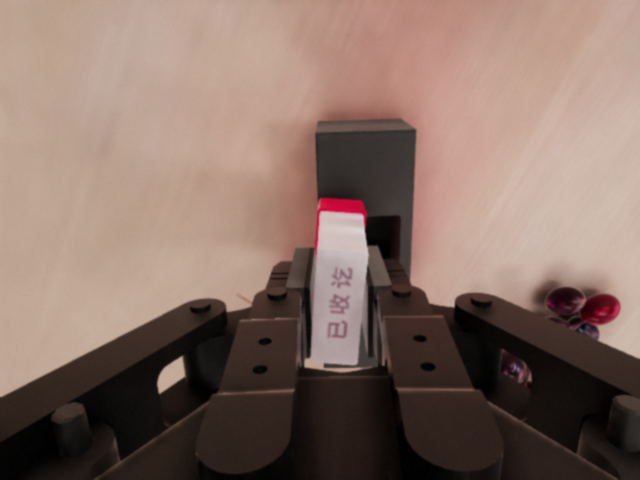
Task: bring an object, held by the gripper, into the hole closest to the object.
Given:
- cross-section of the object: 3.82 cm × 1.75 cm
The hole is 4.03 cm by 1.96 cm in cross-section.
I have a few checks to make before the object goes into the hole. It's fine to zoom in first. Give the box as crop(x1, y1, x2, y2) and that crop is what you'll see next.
crop(210, 120, 490, 400)
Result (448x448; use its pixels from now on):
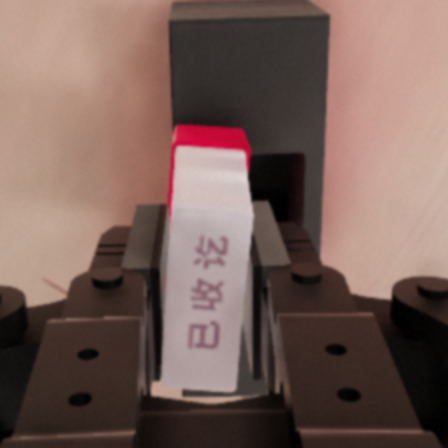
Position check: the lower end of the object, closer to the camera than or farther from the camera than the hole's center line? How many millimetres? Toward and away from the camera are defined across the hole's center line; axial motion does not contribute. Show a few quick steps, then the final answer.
Leading end at (203, 198), hole at (265, 226)
Gap along the axis ≈ 3.4 mm
Pushed straight in, it lands at (202, 194)
Its miss has a component of 40.9 px closer to the camera
Scale that way ≈ 3.52 px/mm
Offset = 40.9 / 3.52 = 11.6 mm
So: 11.6 mm closer
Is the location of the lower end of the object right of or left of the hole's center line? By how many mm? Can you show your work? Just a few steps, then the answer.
Leading end at (203, 198), hole at (265, 226)
Gap along the axis ≈ 3.4 mm
Pushed straight in, it lands at (202, 194)
Its miss has a component of 57.5 px left
Scale that way ≈ 3.82 px/mm
Offset = 57.5 / 3.82 = 15.1 mm
So: 15.1 mm left
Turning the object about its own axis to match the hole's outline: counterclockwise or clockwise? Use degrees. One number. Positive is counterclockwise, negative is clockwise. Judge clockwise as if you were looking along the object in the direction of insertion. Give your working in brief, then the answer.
Across its leading end, its midline runs from (169, 196) to (237, 201)
Matched to the hole, that would run from (169, 199) to (237, 198)
So it's rolled about 6° clockwise
So: 6
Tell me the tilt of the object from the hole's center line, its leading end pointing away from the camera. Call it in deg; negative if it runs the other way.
5
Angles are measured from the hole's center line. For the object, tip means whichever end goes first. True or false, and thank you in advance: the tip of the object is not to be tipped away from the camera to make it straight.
True
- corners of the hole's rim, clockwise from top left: (228, 154), (305, 152), (301, 292), (229, 294)
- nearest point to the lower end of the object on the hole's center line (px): (267, 231)
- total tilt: 5°
